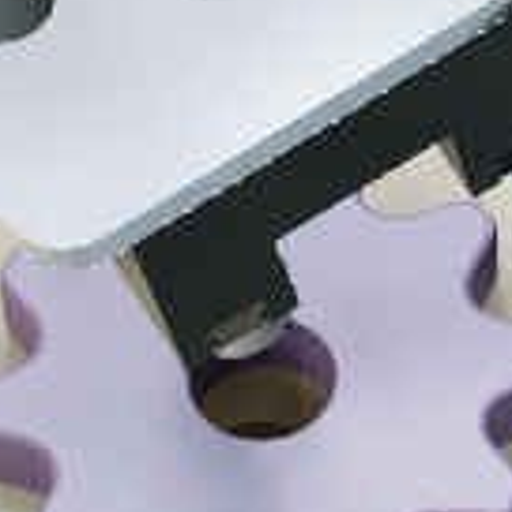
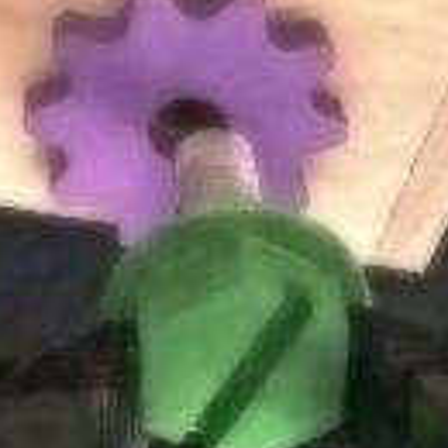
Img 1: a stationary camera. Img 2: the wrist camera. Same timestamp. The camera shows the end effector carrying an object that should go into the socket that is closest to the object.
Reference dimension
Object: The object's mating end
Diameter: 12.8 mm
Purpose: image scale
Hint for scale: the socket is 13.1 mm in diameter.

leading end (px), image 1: (236, 301)
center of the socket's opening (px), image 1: (262, 377)
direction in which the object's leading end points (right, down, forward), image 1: [0.12, 0.44, 0.89]
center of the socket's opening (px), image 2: (188, 132)
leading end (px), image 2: (216, 156)
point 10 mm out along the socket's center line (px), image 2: (192, 168)
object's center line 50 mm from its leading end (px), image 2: (243, 336)
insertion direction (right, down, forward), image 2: [-0.06, -0.60, 0.80]
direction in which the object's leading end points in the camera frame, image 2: [-0.04, -0.47, 0.88]
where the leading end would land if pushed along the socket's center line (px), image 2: (213, 130)
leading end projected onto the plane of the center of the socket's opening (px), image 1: (239, 344)
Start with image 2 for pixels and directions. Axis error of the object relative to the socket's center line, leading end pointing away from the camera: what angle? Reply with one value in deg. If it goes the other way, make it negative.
9
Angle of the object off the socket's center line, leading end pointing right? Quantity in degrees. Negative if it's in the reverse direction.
0
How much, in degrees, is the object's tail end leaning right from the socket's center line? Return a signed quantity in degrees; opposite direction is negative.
0
